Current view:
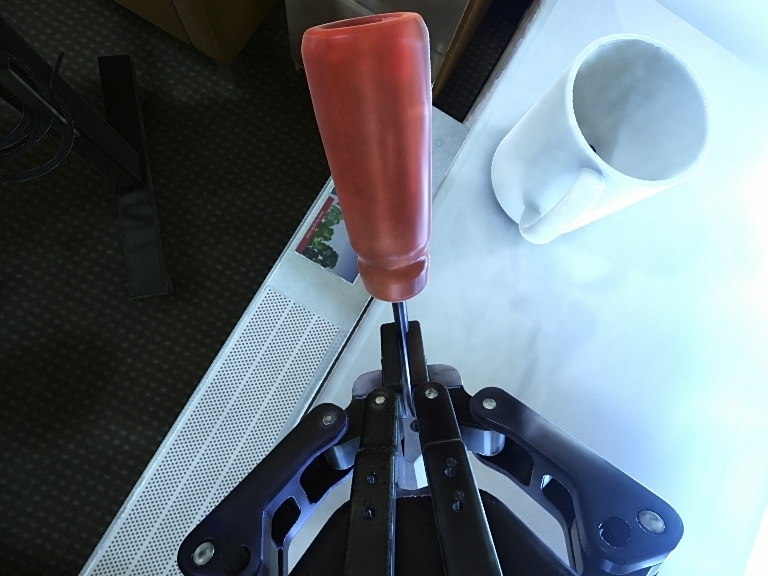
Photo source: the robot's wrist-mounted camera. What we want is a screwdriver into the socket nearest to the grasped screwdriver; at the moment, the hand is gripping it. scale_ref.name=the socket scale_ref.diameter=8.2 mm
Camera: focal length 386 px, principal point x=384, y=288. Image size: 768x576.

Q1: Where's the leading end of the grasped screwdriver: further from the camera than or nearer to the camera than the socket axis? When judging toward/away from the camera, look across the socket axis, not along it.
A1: Further
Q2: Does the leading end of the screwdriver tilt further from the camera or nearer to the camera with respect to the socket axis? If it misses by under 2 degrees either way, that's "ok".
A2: Further
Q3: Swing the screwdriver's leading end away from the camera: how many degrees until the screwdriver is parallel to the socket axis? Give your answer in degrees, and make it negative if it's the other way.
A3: -15
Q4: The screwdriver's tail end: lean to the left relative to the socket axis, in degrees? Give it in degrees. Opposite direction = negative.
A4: -1
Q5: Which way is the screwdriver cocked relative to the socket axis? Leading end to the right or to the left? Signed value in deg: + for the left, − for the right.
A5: 1
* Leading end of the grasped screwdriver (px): x=414, y=415
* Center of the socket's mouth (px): x=419, y=425
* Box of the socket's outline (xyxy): [411, 419, 427, 431]
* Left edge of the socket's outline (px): x=411, y=426
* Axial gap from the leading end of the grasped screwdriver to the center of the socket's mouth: 5 mm
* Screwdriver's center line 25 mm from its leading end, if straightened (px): x=407, y=377
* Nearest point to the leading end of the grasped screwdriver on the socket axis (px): x=418, y=417
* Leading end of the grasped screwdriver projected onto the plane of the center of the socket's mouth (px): x=415, y=422
